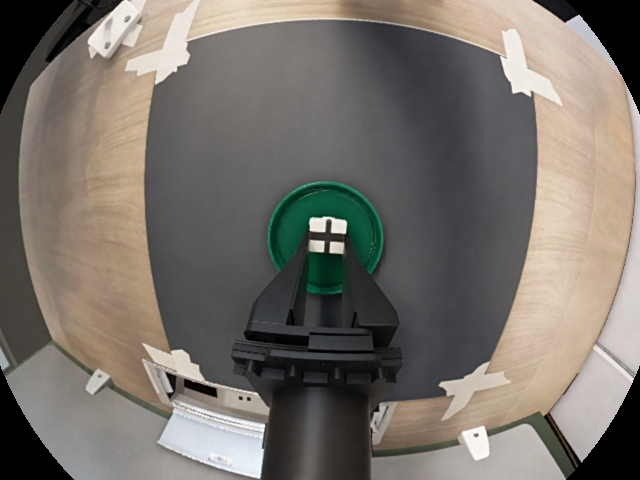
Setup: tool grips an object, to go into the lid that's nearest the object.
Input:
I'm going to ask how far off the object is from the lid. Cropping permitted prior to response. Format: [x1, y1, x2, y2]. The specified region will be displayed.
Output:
[200, 110, 430, 340]
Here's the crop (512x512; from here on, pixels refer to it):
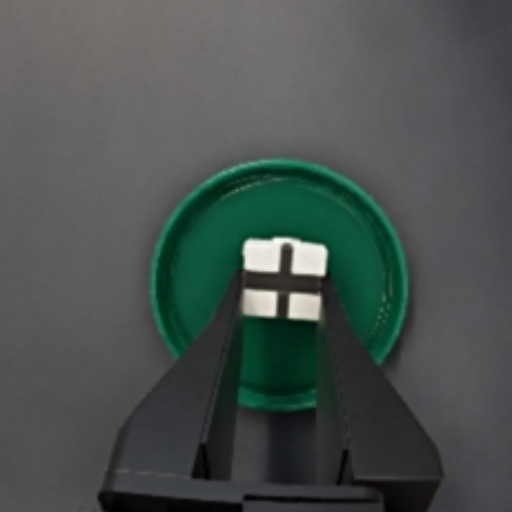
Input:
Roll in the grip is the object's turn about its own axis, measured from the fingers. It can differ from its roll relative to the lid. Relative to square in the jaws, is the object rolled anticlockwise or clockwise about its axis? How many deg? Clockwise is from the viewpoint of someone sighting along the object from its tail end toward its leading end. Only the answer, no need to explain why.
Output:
Clockwise, 2°
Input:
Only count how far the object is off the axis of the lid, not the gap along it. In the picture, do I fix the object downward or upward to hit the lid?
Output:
Fix it downward in the picture.
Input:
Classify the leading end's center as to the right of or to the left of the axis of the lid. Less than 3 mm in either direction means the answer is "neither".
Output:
neither
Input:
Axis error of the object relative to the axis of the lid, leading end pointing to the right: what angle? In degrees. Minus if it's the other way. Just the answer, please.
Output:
-2
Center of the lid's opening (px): (277, 292)
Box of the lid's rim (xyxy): [155, 165, 401, 406]
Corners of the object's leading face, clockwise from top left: (247, 238), (317, 243), (311, 309), (243, 304)
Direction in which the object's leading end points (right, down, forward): [0.04, -0.22, 0.97]
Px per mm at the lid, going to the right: 2.9
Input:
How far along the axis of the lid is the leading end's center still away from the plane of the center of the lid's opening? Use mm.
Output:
Hard to tell from nearly end-on: about 0 to 15 mm. A look from the side would settle it.
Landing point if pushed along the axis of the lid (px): (280, 270)
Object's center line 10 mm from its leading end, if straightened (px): (278, 280)
